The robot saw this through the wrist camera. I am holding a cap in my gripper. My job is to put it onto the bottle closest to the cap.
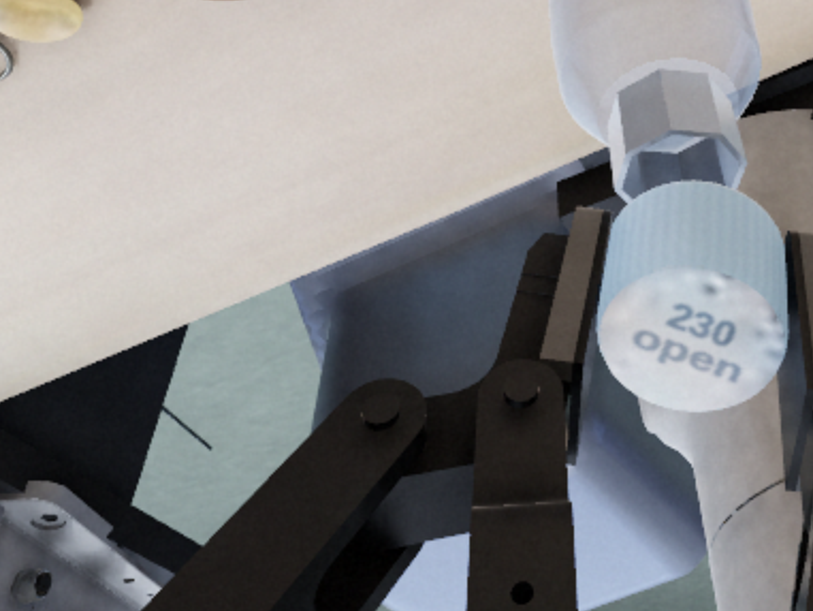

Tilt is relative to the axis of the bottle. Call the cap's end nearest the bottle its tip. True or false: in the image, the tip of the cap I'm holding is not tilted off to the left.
True
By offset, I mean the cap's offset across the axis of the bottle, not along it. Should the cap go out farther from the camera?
Yes
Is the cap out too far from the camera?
No
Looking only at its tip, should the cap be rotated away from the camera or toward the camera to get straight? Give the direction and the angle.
Toward the camera, 14°
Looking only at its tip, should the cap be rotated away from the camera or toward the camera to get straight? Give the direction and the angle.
Toward the camera, 14°
